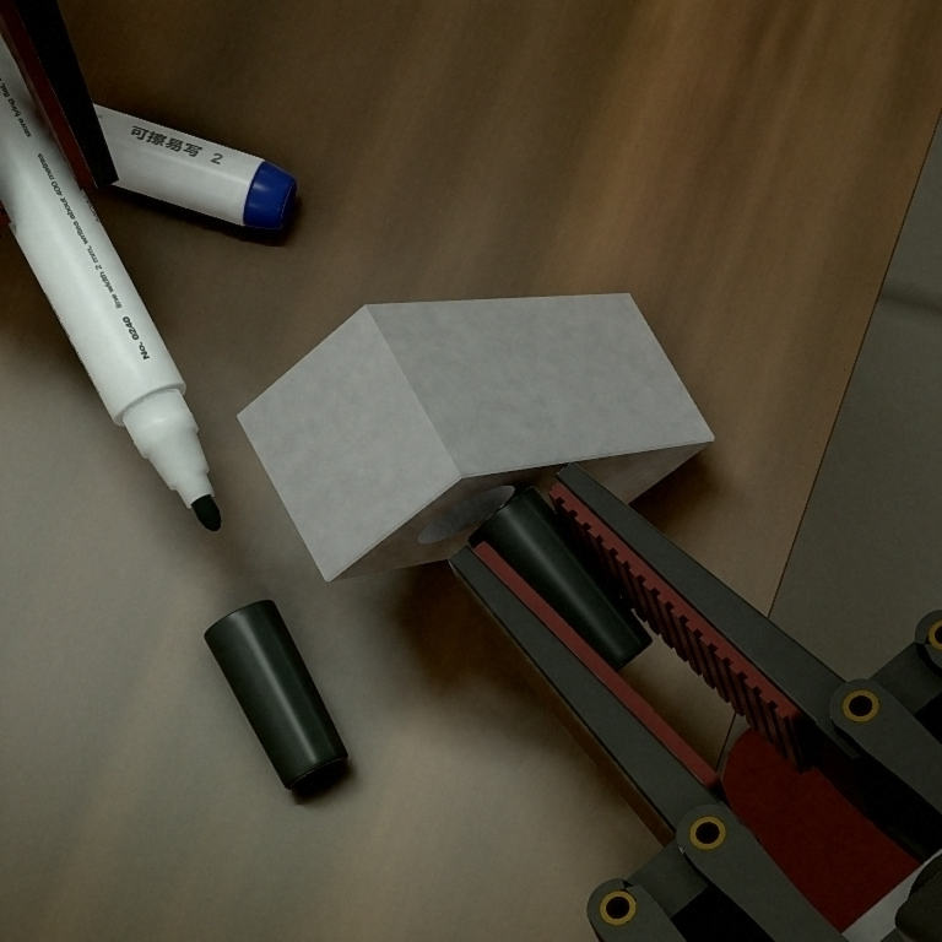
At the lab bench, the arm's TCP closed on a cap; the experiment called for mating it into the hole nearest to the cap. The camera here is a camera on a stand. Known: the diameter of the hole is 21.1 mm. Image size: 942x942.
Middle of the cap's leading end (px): (499, 513)
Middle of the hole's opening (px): (466, 514)
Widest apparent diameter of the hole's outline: 110 px
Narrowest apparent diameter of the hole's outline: 25 px
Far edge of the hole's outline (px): (472, 525)
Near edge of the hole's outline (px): (459, 503)
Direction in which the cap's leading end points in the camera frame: [-0.63, -0.77, 0.11]
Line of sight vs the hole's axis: 77 degrees
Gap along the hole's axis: 2.4 mm
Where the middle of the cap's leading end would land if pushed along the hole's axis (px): (494, 502)
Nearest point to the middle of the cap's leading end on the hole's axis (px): (472, 525)
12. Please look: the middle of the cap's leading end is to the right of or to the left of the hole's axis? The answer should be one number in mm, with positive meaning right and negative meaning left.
5.8
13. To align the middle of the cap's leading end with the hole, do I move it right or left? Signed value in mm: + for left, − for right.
5.8
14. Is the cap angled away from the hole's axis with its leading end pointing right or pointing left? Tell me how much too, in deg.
Left, 10 degrees
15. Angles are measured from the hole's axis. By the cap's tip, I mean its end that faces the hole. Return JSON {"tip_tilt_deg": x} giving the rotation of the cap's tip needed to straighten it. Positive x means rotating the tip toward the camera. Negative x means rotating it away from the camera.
{"tip_tilt_deg": -8}
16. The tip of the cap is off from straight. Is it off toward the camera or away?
toward
